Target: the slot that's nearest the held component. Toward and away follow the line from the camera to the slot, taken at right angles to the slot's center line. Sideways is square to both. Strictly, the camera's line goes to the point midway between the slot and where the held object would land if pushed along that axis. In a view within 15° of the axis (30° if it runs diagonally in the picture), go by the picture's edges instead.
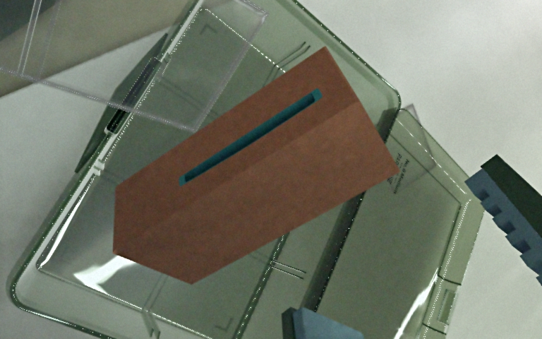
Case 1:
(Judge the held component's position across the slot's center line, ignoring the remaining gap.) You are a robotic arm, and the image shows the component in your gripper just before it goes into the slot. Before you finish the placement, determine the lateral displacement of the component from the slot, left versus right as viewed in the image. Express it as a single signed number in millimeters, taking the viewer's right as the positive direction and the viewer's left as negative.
+10 mm
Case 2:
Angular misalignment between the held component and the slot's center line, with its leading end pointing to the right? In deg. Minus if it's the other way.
23
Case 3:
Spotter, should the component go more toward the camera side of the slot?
Yes
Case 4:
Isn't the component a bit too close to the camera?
No
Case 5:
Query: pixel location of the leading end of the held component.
(228, 79)
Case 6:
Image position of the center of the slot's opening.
(245, 140)
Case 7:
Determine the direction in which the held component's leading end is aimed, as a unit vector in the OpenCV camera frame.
[0.81, 0.22, 0.55]
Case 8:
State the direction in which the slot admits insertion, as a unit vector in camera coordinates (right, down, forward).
[0.51, 0.47, 0.72]
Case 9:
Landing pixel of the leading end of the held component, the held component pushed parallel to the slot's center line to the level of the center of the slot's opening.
(252, 104)
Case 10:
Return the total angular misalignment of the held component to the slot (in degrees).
24
